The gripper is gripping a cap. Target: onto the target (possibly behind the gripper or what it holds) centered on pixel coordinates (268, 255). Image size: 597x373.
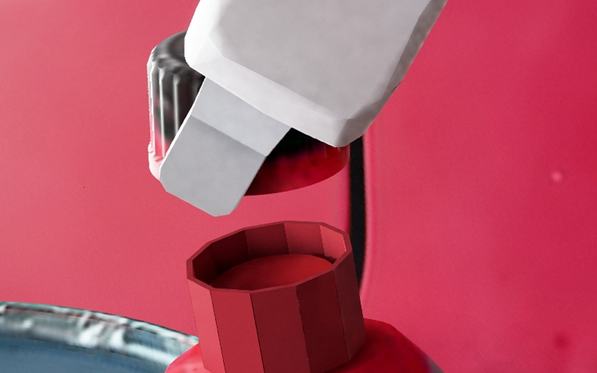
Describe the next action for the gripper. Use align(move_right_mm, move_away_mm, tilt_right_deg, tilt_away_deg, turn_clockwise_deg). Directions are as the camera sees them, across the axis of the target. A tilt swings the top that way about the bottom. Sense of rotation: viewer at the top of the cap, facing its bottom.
align(0.4, -1.6, -6, 0, 0)
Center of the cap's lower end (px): (249,159)
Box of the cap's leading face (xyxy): [149, 125, 349, 196]
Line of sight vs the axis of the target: 67°
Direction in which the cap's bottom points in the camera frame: [0.06, 0.94, 0.34]
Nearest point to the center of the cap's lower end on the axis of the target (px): (251,161)
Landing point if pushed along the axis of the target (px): (266,253)
